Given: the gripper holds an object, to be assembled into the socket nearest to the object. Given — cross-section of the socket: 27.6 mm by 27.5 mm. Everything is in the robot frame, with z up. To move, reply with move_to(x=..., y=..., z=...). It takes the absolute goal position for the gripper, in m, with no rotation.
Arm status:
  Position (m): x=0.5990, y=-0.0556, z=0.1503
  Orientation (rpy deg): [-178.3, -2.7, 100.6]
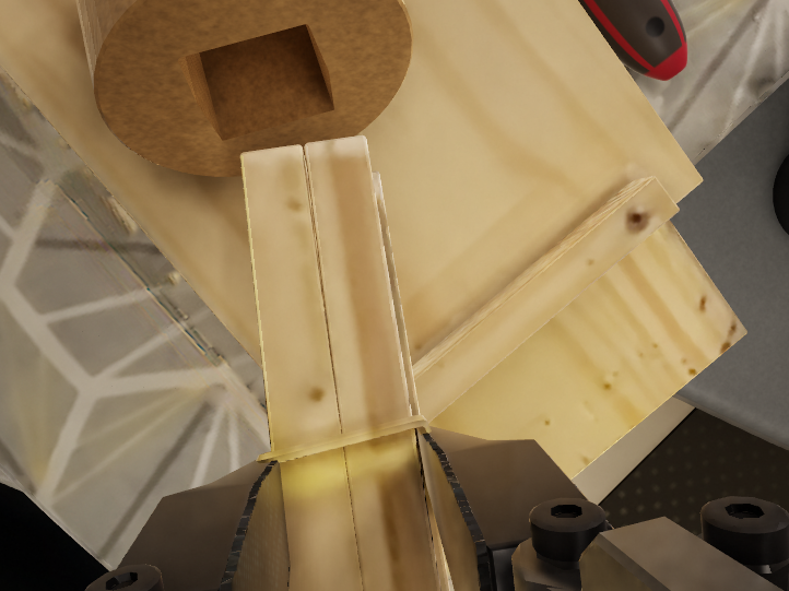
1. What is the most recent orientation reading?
[-178.3, -2.7, 100.6]
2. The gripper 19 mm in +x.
move_to(x=0.6180, y=-0.0556, z=0.1503)
